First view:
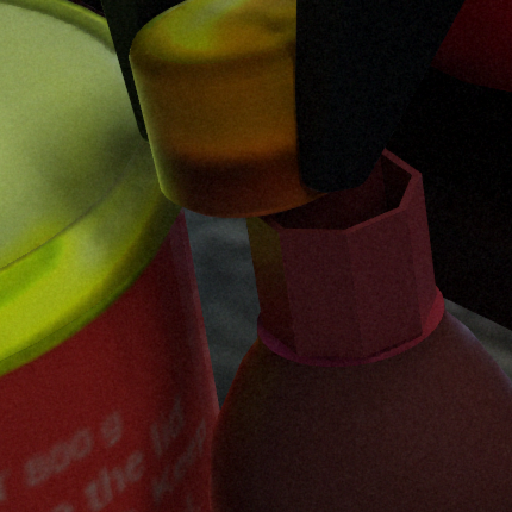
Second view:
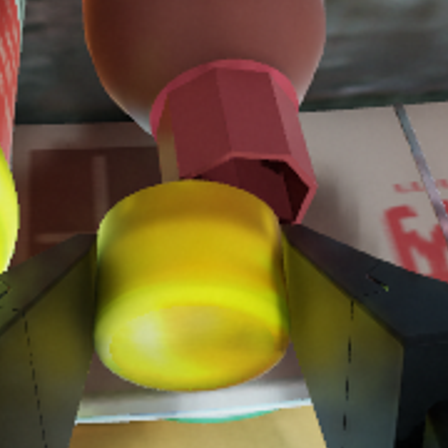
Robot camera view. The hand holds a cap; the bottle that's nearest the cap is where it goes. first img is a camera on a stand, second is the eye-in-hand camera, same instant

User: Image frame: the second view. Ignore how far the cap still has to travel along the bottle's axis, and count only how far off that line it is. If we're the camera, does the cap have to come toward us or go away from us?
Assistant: toward us
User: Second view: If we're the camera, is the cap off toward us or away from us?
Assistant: away from us
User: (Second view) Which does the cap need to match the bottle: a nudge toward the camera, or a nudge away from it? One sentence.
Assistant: It needs a nudge toward the camera.
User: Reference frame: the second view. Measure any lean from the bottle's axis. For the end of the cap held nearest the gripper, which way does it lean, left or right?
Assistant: left
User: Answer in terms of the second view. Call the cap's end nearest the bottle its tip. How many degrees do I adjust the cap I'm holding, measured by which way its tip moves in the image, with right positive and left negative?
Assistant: -5°
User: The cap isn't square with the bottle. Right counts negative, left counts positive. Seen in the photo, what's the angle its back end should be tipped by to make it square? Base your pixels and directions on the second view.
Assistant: -5°
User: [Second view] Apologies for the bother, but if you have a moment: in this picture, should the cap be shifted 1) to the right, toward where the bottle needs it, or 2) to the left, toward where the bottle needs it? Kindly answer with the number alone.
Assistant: 1
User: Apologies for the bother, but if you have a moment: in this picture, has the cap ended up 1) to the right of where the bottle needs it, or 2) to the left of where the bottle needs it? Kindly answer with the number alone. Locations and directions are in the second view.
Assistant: 2
